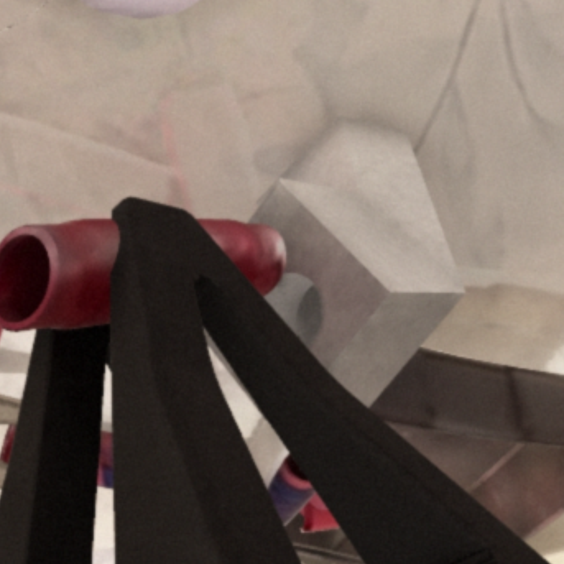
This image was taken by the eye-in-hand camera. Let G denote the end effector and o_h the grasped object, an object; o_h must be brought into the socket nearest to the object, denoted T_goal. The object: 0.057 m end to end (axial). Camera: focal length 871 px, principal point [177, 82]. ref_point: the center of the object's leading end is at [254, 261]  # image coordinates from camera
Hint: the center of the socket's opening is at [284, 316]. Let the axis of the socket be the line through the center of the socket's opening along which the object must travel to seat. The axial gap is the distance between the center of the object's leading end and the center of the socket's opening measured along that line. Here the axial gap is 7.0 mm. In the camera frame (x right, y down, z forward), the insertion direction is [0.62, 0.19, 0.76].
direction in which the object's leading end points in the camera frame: [0.61, 0.12, 0.78]
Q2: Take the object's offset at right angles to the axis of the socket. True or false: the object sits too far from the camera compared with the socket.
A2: True
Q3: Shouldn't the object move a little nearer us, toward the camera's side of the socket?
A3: Yes
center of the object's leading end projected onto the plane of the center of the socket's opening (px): [275, 263]
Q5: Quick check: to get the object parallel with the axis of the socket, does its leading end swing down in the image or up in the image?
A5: down
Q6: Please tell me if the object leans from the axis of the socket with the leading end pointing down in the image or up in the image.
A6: up
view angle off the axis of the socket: 32°
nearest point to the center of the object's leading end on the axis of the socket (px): [263, 317]
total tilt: 4°
